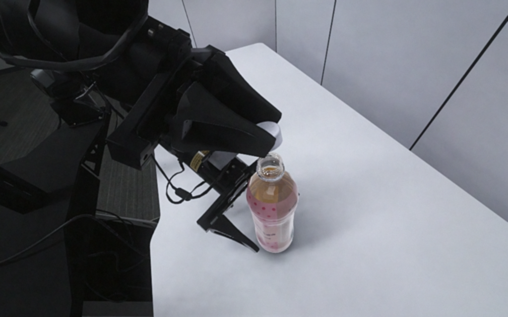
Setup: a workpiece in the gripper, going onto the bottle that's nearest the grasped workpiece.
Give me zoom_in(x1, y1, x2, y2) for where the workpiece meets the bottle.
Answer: zoom_in(220, 120, 320, 220)
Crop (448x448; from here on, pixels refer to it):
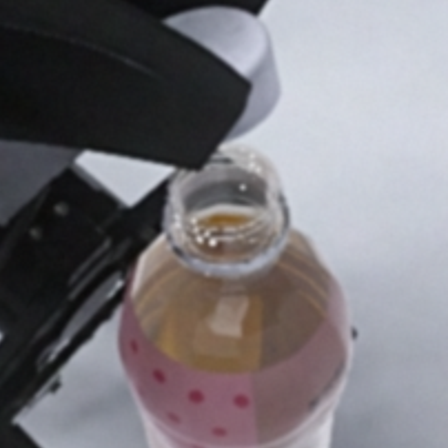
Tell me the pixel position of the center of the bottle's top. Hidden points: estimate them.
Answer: (226, 183)
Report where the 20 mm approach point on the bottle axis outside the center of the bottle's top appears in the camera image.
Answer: (222, 122)
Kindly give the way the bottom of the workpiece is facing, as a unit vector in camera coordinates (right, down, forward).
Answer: [0.27, 0.71, 0.65]
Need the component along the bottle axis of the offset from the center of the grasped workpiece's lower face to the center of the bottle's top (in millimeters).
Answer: 25
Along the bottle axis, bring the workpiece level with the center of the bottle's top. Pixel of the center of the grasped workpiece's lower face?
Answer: (214, 178)
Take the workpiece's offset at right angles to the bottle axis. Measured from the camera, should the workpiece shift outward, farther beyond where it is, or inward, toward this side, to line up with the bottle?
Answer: Inward
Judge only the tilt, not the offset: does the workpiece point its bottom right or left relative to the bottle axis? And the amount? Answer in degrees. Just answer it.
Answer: 10 degrees right
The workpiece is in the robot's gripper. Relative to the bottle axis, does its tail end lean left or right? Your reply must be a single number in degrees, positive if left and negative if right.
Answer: 10
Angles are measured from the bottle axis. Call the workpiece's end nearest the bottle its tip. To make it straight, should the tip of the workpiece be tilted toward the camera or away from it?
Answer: The tip should be tilted 7° away from the camera.
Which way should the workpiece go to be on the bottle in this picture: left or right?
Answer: right
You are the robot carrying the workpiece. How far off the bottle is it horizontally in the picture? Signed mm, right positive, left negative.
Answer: -3 mm
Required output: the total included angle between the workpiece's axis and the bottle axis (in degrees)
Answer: 12
